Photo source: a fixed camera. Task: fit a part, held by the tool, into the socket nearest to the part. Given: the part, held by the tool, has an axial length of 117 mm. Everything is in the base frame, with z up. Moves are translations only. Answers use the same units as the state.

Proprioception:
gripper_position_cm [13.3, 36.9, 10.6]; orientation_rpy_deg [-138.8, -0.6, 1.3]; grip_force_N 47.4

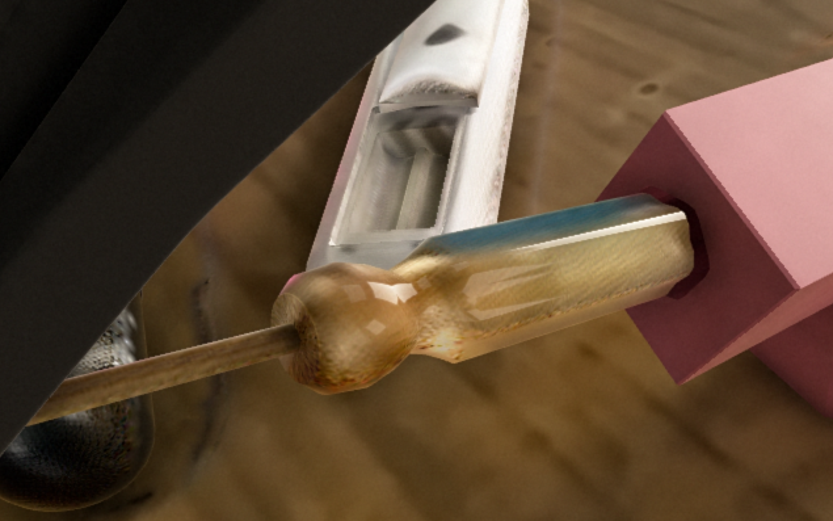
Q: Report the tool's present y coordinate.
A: 36.9 cm
